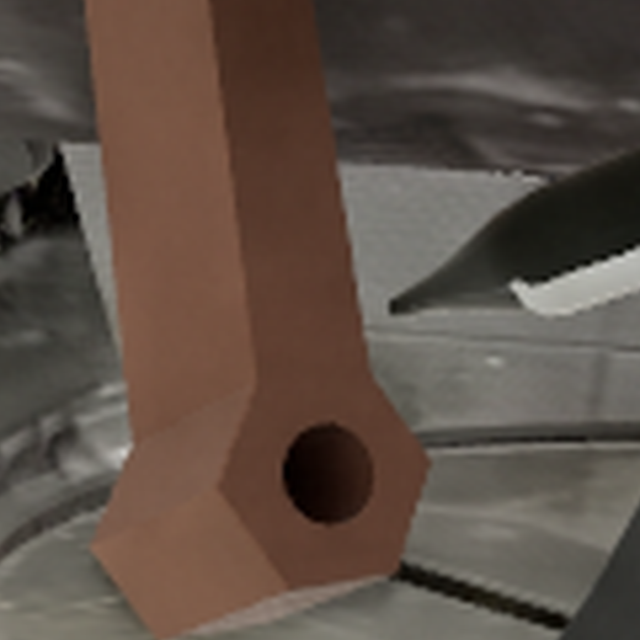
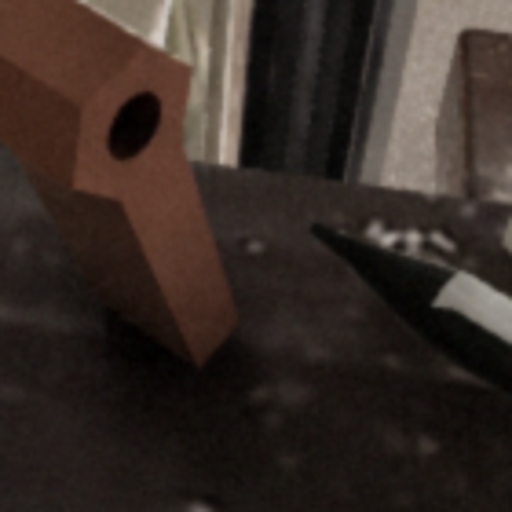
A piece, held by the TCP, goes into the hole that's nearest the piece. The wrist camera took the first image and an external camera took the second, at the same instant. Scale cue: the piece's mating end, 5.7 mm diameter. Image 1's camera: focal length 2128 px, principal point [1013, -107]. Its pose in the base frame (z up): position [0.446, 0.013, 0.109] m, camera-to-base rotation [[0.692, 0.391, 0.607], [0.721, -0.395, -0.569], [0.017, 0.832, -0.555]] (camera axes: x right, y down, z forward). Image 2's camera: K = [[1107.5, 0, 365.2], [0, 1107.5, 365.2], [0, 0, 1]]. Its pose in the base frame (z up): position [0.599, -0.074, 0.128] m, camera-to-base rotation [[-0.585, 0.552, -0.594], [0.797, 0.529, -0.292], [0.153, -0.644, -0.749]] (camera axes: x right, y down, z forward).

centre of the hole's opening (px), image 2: [134, 126]
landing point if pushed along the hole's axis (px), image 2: [179, 143]
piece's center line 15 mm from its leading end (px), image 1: [522, 260]
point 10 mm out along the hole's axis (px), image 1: [398, 442]
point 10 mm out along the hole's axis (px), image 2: [205, 171]
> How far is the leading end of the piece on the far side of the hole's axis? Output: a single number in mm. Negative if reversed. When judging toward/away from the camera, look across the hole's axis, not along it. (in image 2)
9
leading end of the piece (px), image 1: [397, 306]
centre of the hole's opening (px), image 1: [329, 473]
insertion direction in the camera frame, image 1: [-0.72, 0.39, 0.57]
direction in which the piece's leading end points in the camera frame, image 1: [-0.75, 0.33, 0.57]
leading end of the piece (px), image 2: [313, 227]
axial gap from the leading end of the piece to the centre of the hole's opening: 19 mm
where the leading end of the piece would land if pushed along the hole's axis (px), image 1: [261, 376]
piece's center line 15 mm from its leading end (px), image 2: [423, 295]
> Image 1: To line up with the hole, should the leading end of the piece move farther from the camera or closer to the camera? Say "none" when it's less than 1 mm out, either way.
farther
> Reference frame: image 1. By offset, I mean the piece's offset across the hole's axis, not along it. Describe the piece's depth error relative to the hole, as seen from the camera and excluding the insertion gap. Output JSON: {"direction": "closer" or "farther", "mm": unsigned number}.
{"direction": "closer", "mm": 2}
